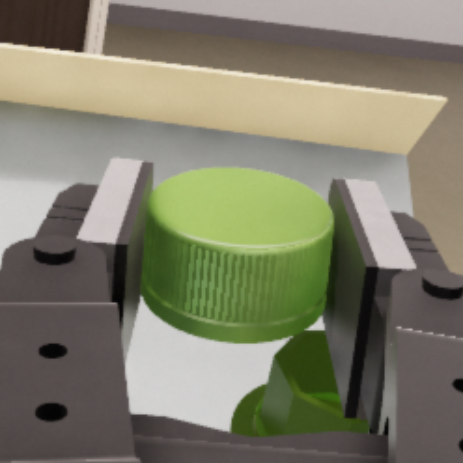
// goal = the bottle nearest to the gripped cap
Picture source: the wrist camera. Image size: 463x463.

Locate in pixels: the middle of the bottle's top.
[351, 372]

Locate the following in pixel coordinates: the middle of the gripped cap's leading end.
[232, 290]

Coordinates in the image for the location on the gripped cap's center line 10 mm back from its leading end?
[238, 235]

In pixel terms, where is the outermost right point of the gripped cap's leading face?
[324, 307]

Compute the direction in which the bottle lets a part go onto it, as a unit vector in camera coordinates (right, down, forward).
[-0.18, 0.92, 0.35]

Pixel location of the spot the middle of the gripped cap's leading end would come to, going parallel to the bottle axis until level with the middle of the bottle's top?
[224, 326]

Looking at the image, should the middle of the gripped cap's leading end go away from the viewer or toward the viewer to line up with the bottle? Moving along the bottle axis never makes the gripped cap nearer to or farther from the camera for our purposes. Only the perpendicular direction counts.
toward

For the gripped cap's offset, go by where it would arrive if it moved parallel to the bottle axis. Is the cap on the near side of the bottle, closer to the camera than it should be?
No

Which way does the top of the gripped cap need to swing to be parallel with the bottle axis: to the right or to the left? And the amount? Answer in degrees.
6° right

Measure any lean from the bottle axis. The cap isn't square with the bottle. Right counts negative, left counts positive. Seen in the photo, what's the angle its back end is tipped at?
6°
